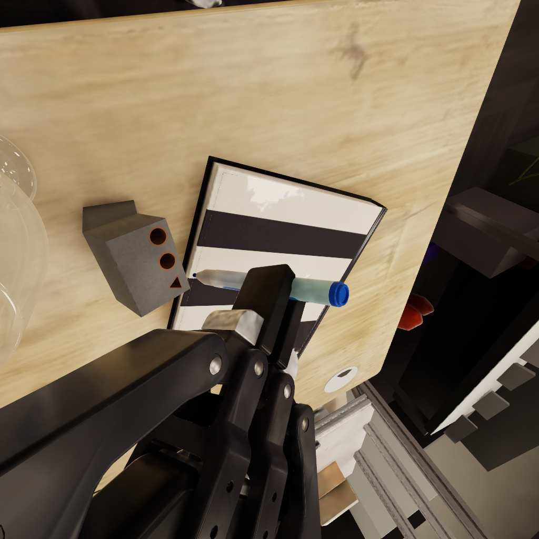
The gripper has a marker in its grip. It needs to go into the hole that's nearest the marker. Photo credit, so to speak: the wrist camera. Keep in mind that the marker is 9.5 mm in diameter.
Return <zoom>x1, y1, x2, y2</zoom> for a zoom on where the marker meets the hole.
<zoom>130, 240, 240, 350</zoom>
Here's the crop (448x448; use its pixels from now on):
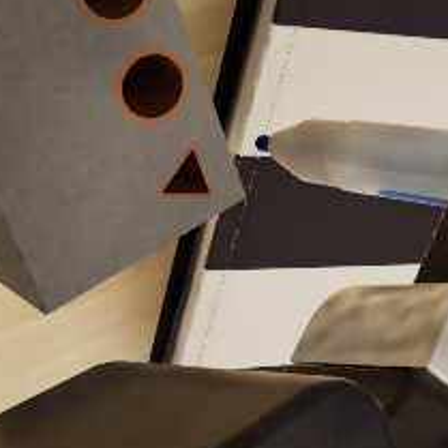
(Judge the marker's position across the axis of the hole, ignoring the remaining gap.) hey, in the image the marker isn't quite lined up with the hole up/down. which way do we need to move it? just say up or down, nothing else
up
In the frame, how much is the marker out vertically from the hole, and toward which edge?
2.4 mm, toward the bottom edge
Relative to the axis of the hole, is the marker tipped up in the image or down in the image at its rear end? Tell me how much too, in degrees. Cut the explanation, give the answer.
up, 8°
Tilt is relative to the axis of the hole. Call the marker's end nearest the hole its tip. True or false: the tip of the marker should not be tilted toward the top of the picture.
False
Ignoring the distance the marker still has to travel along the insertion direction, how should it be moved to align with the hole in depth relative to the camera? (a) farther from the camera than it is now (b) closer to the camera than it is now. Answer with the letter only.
b
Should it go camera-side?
Yes.
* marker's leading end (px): (259, 142)
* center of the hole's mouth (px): (153, 86)
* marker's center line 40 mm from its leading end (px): (444, 167)
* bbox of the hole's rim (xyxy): [121, 54, 183, 118]
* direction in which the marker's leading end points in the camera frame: [-0.75, -0.06, 0.66]
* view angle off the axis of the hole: 30°
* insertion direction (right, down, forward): [-0.73, -0.20, 0.65]
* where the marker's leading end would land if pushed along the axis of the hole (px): (151, 101)
